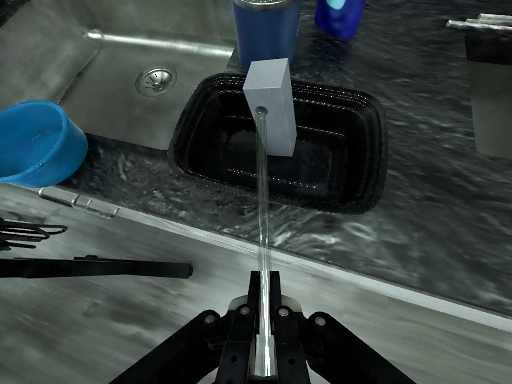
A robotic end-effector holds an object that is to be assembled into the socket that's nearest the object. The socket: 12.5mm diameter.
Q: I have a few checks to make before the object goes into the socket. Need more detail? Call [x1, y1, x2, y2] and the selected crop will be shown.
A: [190, 80, 290, 180]
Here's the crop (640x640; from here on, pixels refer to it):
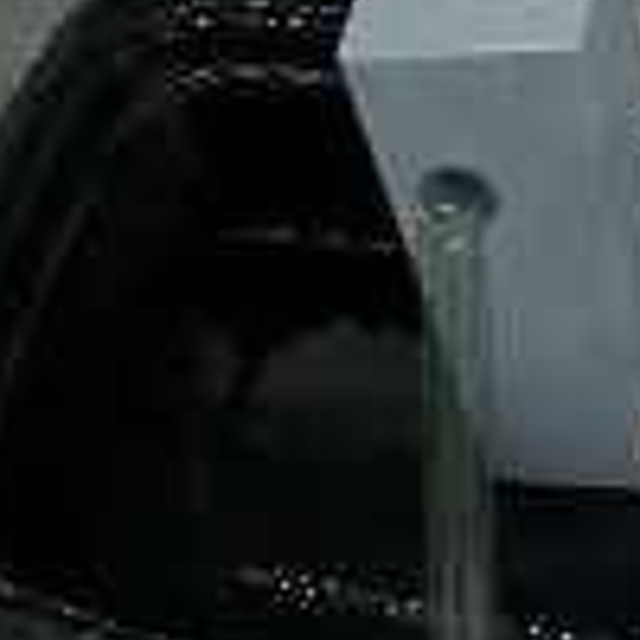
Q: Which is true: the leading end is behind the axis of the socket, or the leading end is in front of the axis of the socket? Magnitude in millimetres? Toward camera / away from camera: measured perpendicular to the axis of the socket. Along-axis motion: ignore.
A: Behind, 1 mm
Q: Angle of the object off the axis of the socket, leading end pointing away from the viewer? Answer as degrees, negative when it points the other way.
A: -1
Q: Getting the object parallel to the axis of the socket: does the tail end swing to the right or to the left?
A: Left
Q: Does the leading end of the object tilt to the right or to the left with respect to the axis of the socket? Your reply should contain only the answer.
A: Left
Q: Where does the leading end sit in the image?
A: (451, 223)
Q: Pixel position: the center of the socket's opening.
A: (458, 199)
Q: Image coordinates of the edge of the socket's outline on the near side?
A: (466, 170)
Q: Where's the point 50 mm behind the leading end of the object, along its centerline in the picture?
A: (460, 527)
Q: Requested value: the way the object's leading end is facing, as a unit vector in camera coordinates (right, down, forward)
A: [-0.02, -0.96, 0.29]
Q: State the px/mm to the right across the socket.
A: 6.7
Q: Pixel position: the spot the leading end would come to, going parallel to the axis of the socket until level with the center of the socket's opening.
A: (457, 203)
